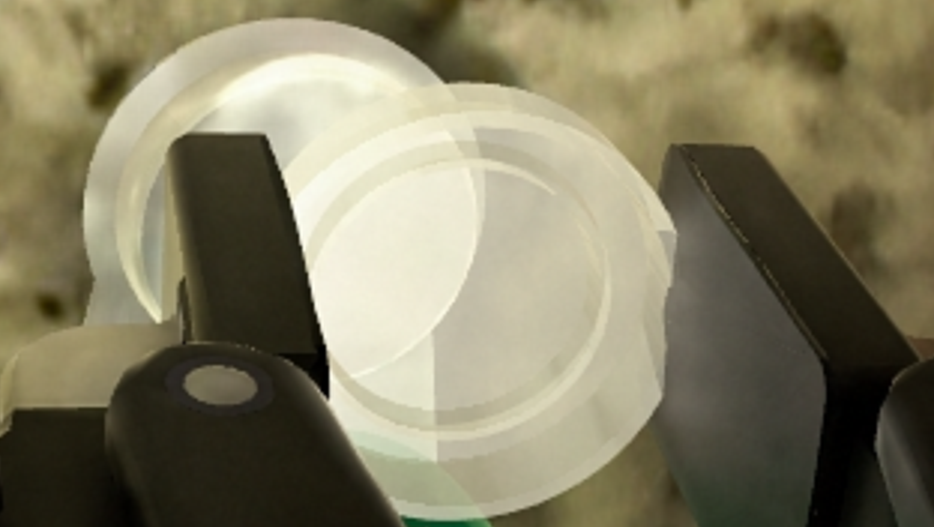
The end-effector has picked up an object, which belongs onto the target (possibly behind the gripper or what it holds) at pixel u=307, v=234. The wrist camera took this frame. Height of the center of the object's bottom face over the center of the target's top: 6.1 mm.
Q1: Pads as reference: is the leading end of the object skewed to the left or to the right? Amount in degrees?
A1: left, 1.1°
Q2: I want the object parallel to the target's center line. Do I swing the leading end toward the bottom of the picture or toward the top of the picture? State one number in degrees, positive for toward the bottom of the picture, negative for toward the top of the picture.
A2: 8.8
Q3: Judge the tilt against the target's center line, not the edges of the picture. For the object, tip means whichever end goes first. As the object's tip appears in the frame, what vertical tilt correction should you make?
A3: Tip tilted down
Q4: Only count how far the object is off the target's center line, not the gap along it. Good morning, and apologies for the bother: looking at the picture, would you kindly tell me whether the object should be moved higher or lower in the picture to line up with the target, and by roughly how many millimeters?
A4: Higher, by 2.1 mm
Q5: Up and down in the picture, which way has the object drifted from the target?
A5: Down
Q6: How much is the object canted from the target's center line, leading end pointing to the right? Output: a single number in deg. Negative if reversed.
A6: 5.4
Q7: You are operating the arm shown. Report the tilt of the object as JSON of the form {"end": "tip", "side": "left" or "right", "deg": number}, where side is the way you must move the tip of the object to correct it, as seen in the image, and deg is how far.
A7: {"end": "tip", "side": "left", "deg": 5.4}
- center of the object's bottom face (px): (448, 278)
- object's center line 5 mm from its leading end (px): (461, 308)
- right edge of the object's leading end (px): (658, 280)
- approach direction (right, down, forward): [-0.12, -0.18, 0.98]
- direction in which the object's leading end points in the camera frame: [-0.03, -0.33, 0.94]
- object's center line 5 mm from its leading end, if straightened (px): (468, 298)
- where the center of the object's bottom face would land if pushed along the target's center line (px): (425, 256)
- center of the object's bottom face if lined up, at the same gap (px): (326, 256)
